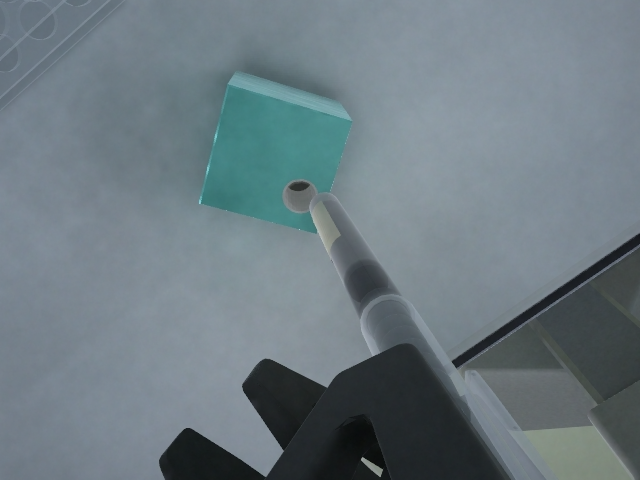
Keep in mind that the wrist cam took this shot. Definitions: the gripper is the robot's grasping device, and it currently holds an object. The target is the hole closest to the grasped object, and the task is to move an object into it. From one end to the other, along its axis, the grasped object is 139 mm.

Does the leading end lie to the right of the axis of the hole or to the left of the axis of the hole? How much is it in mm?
Right, 6.7 mm

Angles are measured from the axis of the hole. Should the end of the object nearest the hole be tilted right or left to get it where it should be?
right

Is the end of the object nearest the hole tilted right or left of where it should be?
left

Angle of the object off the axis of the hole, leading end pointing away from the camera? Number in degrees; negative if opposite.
+1

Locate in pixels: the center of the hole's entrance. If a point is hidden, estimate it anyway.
[300, 196]

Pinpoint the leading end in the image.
[323, 204]

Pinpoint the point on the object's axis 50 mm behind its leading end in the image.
[355, 261]

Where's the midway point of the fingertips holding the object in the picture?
[409, 387]

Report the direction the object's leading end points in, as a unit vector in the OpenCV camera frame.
[-0.15, -0.33, 0.93]

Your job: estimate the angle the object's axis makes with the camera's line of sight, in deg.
18 degrees

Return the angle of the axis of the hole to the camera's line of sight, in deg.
17 degrees

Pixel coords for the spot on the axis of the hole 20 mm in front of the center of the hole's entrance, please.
[303, 215]

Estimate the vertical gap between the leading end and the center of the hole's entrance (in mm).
11.9 mm

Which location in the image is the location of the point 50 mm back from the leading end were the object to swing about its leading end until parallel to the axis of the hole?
[338, 269]

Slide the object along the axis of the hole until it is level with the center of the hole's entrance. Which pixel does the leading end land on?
[320, 193]
